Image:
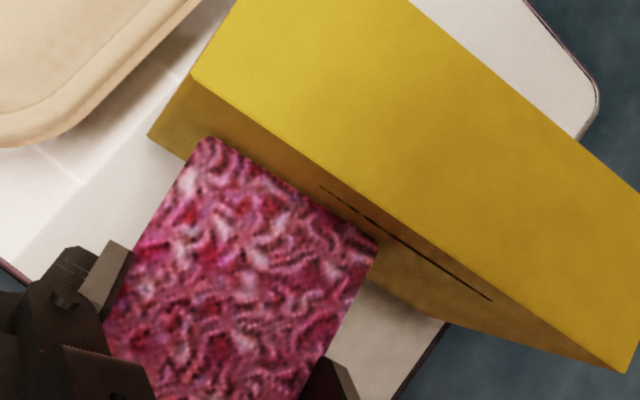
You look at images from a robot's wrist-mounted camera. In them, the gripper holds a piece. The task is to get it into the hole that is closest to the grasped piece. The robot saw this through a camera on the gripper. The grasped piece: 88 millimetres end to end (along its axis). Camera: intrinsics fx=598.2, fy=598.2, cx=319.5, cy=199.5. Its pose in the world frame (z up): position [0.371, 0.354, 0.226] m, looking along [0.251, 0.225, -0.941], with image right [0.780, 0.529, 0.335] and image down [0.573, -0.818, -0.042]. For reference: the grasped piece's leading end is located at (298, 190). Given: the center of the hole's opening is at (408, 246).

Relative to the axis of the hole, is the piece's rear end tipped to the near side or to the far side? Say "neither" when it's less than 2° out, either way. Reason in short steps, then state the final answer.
If it were straight, the piece would be seen about 78° from end-on
It's seen about 81° from end-on
Its rear end leans 81 - 78 = 3° to the far side, so its leading end points to the near side
So: Far side
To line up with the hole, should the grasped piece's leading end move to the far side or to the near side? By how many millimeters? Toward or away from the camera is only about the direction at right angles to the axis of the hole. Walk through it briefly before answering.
Leading end at (298, 190), hole at (408, 246)
Gap along the axis ≈ 0.6 mm
Pushed straight in, it lands at (299, 188)
Its miss has a component of 2.4 px to the far side
Scale that way ≈ 0.83 px/mm
Offset = 2.4 / 0.83 = 2.9 mm
So: 2.9 mm to the near side
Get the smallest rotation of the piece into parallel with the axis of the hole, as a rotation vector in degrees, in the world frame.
[-3, 0, -1]
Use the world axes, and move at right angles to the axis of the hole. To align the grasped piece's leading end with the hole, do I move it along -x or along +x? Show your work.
Move right ≈ 32.1 mm, along [0.94, 0.05, 0.33]
Move to the far side ≈ -2.9 mm, along [0.33, 0.02, -0.94]
x: 32.1 × 0.94 + -2.9 × 0.33 = 29.2 mm
So: +x
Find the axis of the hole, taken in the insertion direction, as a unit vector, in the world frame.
[-0.05, 1.00, 0.00]
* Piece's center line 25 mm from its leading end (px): (250, 273)
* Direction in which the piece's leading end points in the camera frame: [0.49, -0.86, 0.16]
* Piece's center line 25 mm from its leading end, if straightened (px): (249, 272)
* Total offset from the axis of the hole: 32.2 mm
